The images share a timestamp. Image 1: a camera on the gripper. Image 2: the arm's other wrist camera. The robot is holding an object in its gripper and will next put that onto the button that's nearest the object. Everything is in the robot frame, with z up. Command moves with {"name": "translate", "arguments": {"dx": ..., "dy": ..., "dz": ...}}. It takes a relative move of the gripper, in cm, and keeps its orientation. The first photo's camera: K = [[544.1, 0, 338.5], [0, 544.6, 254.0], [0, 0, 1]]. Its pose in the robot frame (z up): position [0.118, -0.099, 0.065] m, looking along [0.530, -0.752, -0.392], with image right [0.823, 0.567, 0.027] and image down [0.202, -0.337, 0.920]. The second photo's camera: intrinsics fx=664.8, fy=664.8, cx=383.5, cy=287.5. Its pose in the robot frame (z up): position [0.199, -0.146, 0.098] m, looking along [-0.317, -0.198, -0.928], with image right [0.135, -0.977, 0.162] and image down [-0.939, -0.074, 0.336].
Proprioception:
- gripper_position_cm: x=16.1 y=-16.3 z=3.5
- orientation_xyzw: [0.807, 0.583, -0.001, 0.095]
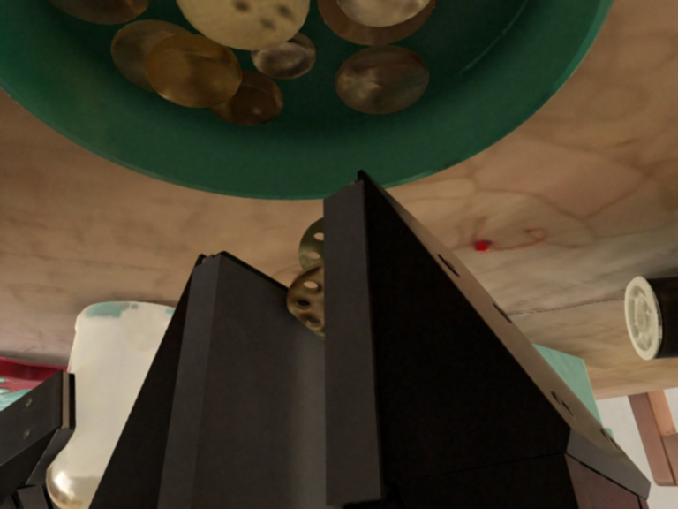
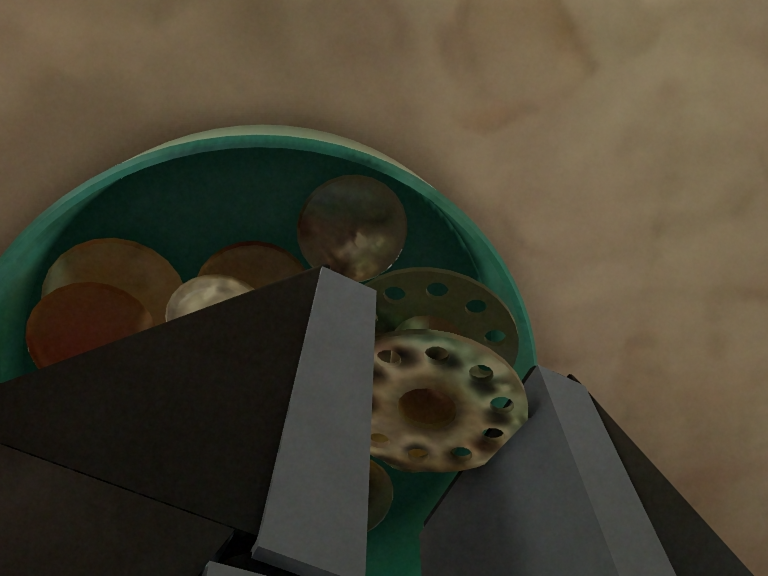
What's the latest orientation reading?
[0.807, 0.583, -0.001, 0.095]
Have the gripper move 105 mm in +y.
{"name": "translate", "arguments": {"dx": 0.0, "dy": 10.5, "dz": 0.0}}
